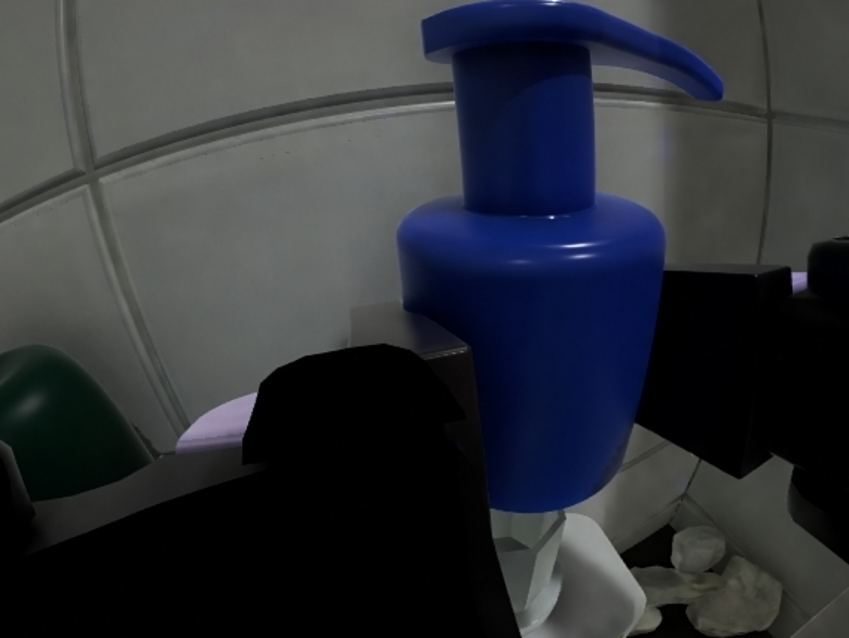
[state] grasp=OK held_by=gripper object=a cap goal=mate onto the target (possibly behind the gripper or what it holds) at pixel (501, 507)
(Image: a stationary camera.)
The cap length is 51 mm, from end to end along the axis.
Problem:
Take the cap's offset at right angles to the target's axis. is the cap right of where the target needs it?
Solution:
yes
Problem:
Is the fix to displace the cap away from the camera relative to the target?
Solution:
Yes
